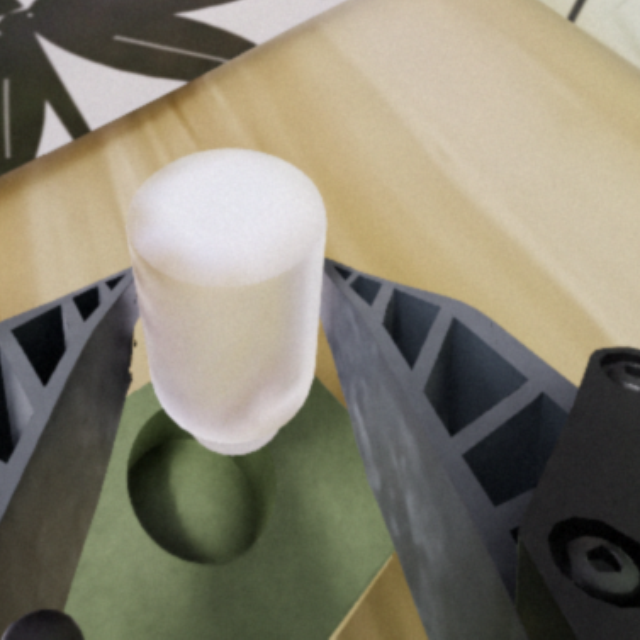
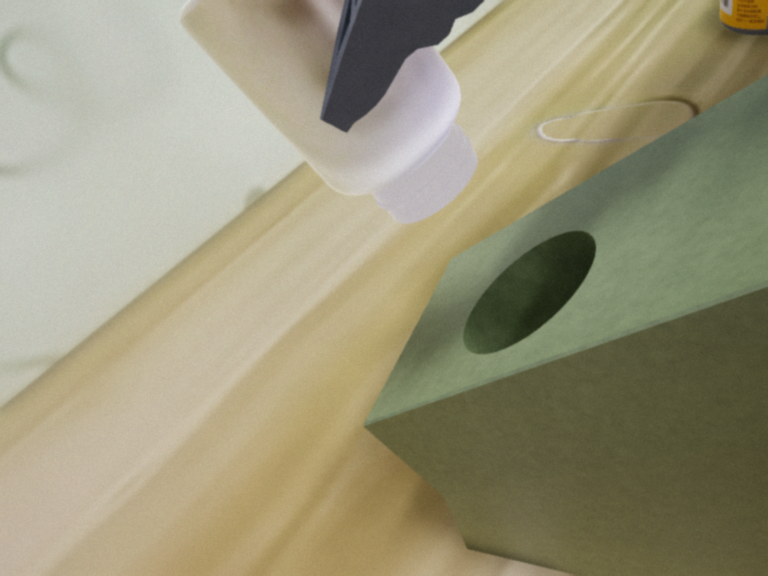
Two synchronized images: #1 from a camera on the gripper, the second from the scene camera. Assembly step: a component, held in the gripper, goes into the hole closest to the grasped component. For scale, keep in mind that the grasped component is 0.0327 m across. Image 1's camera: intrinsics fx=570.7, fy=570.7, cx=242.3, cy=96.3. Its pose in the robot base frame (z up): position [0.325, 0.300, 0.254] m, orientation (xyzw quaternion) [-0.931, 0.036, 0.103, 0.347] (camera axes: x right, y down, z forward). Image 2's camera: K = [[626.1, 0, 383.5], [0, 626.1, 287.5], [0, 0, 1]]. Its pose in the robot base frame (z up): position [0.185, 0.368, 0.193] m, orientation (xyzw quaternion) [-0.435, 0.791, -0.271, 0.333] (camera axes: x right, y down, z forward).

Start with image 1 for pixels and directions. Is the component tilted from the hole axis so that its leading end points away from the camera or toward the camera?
away

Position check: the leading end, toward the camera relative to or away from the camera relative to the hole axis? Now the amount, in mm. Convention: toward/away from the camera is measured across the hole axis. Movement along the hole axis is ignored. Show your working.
Image 1: leading end at (234, 401), hole at (203, 471)
Image 2: leading end at (433, 185), hole at (525, 290)
Let g be the gap along the axis, d the offset away from image 1's camera, and s the offset to the right in image 1
s ≈ 0.6 mm
In image 1 it looks 14.0 mm out along the axis: 0.48 g + 0.88 d = 14.0
In image 2 it looks 29.3 mm out along the axis: 0.92 g + 0.08 d + 0.39 s = 29.3
Solving: g = 31.7 mm, d = -1.4 mm
Answer: 1.4 mm toward

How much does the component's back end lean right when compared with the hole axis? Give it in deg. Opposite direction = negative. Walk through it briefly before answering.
Leading end at (234, 401)
50 mm back along its center line: (227, 231)
If it were straight, that would be at (303, 230)
The difference has a component of 68.9 px left
At about 5.91 px/mm, that's 68.9 / 5.91 = 11.7 mm
Its back end leans asin(11.7 / 50) = 14° that way, so its leading end points right
Answer: -14
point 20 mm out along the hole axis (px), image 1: (222, 425)
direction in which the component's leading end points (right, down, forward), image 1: [0.02, 0.85, 0.52]
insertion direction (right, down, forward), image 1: [-0.24, 0.84, 0.48]
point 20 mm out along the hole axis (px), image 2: (465, 228)
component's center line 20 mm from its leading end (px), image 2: (375, 113)
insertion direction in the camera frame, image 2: [0.70, 0.67, 0.24]
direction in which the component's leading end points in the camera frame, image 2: [0.61, 0.63, 0.49]
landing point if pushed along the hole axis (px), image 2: (529, 285)
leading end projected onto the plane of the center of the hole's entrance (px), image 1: (203, 478)
